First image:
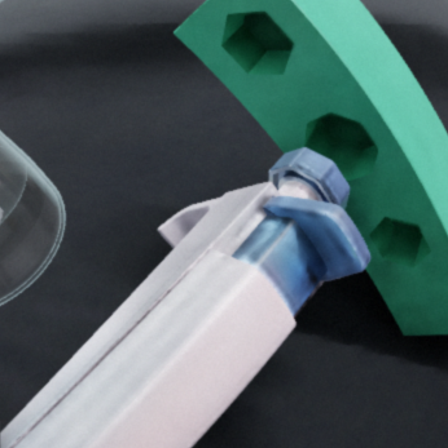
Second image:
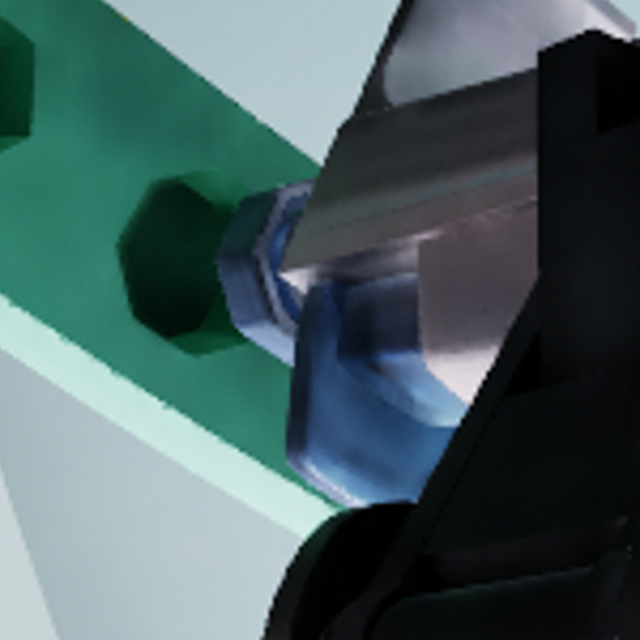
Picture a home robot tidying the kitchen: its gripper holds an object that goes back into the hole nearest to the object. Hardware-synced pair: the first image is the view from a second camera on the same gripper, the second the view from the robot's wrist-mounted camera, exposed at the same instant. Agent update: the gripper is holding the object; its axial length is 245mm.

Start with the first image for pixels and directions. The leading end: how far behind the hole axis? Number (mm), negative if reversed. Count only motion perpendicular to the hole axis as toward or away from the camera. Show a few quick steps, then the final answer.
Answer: The first image: leading end at (316, 179), hole at (340, 148)
The second image: leading end at (289, 274), hole at (204, 262)
Let g be the gap along the axis, d the offset away from the first image's camera, and s the offset to the right in the first image
s ≈ -1.9 mm
In the first image it looks 9.1 mm out along the axis: 0.62 g + 0.79 d + 0.01 s = 9.1
In the second image it looks 0.4 mm across the axis (down is positive): -0.99 d + 0.1 s = 0.4
Solving: g = 15.5 mm, d = -0.6 mm
Final answer: -0.6

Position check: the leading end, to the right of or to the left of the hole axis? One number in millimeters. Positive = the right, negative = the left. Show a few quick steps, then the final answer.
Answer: Leading end at (316, 179), hole at (340, 148)
Gap along the axis ≈ 15.6 mm
Pushed straight in, it lands at (334, 142)
Its miss has a component of 7.6 px to the left
Scale that way ≈ 4.04 px/mm
Offset = 7.6 / 4.04 = 1.9 mm
Final answer: -1.9

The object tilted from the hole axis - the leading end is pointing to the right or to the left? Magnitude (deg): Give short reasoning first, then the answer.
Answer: Leading end at (316, 179)
50 mm back along its center line: (180, 341)
If it were straight, that would be at (218, 354)
The difference has a component of 41.8 px to the left
At about 5.43 px/mm, that's 41.8 / 5.43 = 7.7 mm
Its tail end leans asin(7.7 / 50) = 9° that way, so its leading end points to the right
Final answer: Right, 9 degrees

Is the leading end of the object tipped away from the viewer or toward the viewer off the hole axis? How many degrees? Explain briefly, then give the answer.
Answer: If it were straight, the object would be seen about 43° from end-on
It's seen about 52° from end-on
Its tail end leans 52 - 43 = 9° away from the viewer, so its leading end points toward the viewer
Final answer: Toward, 9 degrees
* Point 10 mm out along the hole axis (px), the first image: (329, 170)
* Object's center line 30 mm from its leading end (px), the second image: (489, 237)
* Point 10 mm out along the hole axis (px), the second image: (247, 266)
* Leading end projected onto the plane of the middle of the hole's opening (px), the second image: (221, 267)

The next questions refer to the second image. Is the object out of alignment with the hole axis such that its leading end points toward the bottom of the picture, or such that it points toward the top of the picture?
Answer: Down

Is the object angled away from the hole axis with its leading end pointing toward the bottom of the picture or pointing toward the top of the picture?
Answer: Down
